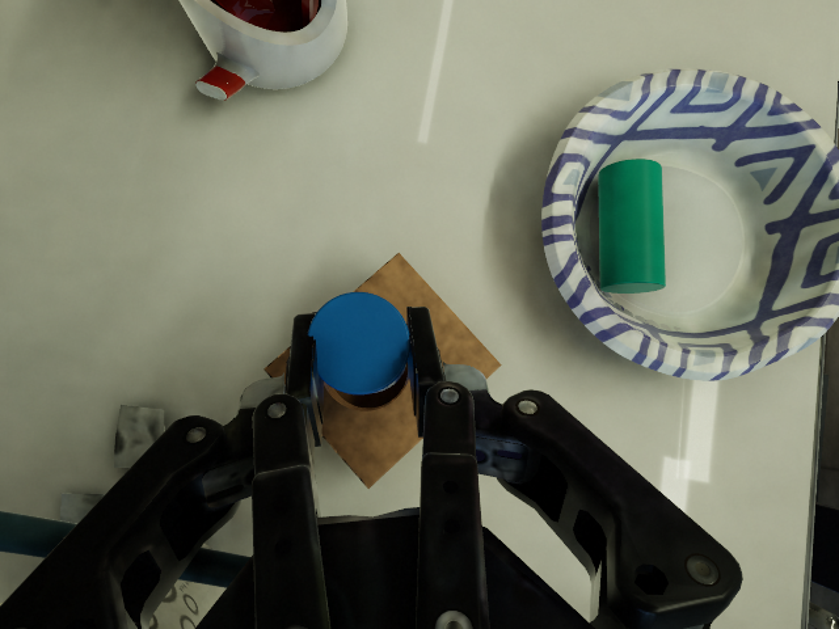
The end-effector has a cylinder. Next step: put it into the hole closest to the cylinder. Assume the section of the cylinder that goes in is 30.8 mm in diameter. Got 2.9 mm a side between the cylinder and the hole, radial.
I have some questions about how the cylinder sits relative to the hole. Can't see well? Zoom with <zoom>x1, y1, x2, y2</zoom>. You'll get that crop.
<zoom>280, 280, 480, 480</zoom>
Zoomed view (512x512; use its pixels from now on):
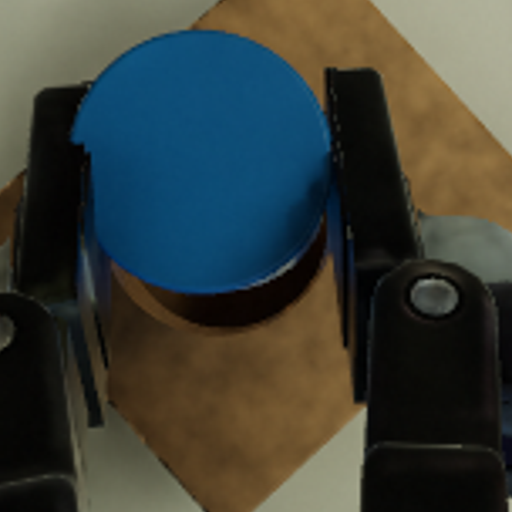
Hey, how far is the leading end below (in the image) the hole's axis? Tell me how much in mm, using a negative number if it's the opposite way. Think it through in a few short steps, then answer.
Leading end at (228, 190), hole at (218, 217)
Gap along the axis ≈ 2.3 mm
Pushed straight in, it lands at (229, 191)
Its miss has a component of 25.7 px toward the top of the picture
Scale that way ≈ 6.37 px/mm
Offset = 25.7 / 6.37 = 4.0 mm
Answer: -4.0
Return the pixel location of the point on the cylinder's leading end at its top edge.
(230, 93)
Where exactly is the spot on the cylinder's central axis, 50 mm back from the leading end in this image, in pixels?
(212, 160)
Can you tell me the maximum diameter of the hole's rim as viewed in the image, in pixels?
235 px
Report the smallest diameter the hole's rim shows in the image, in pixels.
231 px
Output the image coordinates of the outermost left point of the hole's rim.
(100, 217)
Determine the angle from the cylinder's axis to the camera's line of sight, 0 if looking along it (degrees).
5 degrees
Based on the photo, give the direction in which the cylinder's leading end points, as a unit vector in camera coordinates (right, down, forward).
[-0.05, 0.15, 0.99]
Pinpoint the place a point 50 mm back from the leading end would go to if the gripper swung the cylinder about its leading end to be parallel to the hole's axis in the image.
(214, 164)
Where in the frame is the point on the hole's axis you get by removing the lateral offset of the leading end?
(218, 216)
